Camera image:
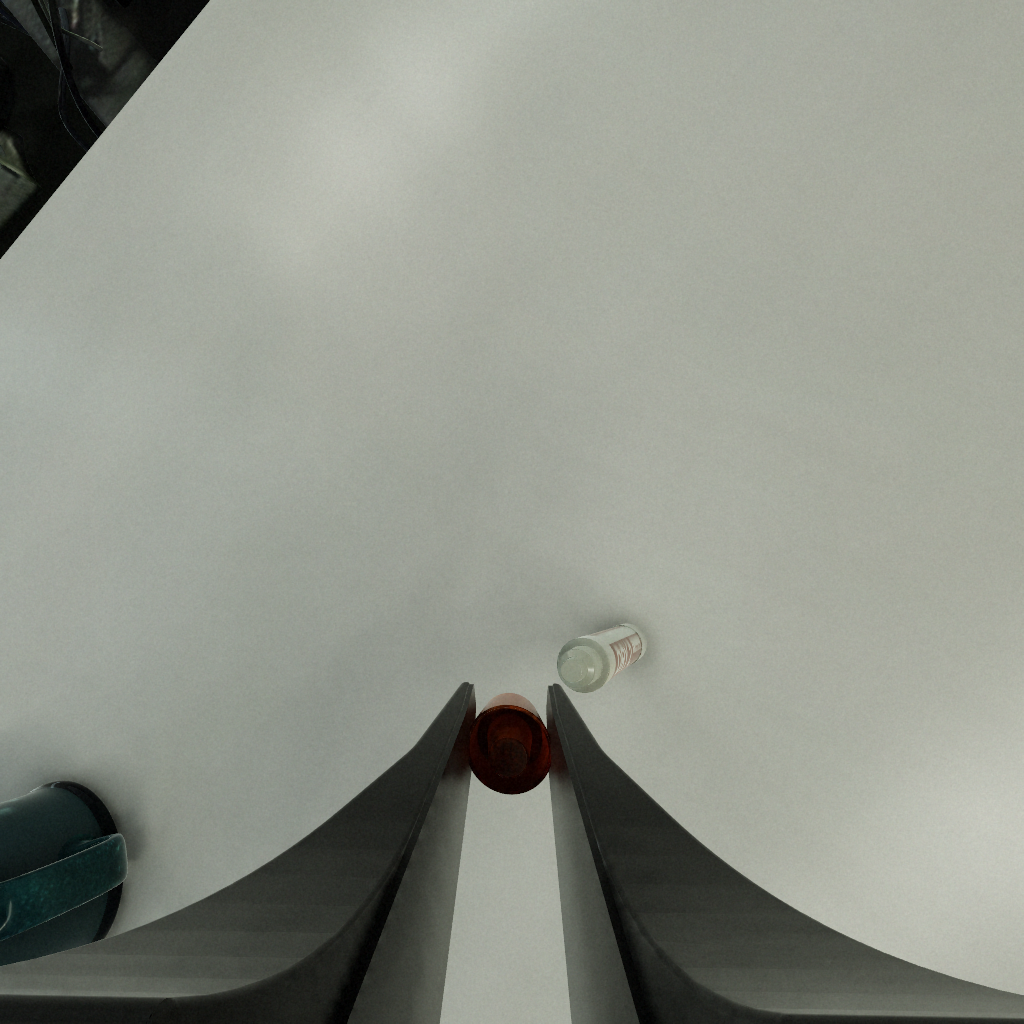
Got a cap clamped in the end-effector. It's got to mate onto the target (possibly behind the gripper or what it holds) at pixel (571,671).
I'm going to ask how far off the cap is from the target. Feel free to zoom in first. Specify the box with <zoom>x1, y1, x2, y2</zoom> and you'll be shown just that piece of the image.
<zoom>420, 570, 640, 790</zoom>
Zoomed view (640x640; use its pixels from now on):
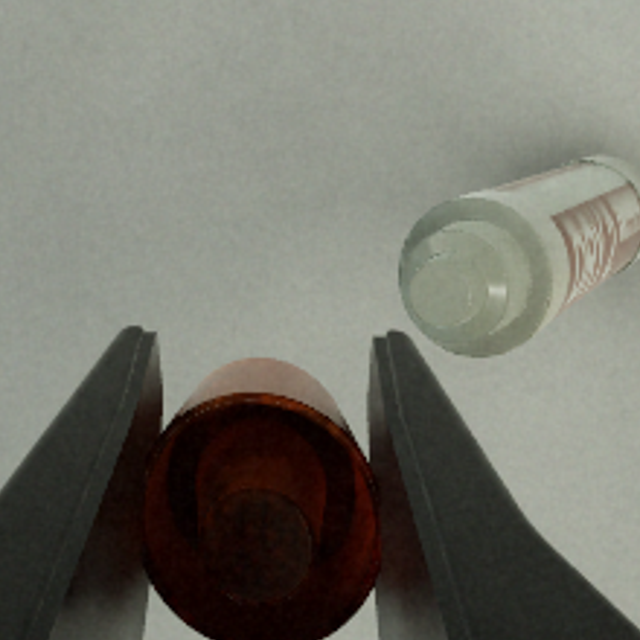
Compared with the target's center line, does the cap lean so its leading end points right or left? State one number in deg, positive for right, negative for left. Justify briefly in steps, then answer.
Leading end at (264, 443)
20 mm back along its center line: (244, 522)
If it were straight, that would be at (180, 498)
The difference has a component of 61.0 px right
At about 12.66 px/mm, that's 61.0 / 12.66 = 4.8 mm
Its rear end leans asin(4.8 / 20) = 14° that way, so its leading end points left
So: -14
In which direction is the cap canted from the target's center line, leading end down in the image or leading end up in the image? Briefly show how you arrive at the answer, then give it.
Leading end at (264, 443)
20 mm back along its center line: (244, 522)
If it were straight, that would be at (180, 498)
The difference has a component of 21.4 px down in the image
At about 14.07 px/mm, that's 21.4 / 14.07 = 1.5 mm
Its rear end leans asin(1.5 / 20) = 4° that way, so its leading end points up in the image
So: Up
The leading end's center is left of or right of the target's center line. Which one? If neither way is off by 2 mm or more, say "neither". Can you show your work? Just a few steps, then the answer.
Leading end at (264, 443), target at (439, 295)
Gap along the axis ≈ 27.0 mm
Pushed straight on, it lands at (347, 388)
Its miss has a component of 93.1 px left
Scale that way ≈ 9.66 px/mm
Offset = 93.1 / 9.66 = 9.6 mm
So: Left
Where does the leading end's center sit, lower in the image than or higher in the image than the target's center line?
Lower
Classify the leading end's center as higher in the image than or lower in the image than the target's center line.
Lower
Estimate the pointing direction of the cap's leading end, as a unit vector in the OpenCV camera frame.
[0.07, 0.07, 1.00]
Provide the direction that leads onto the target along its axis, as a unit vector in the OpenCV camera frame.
[0.31, 0.14, 0.94]
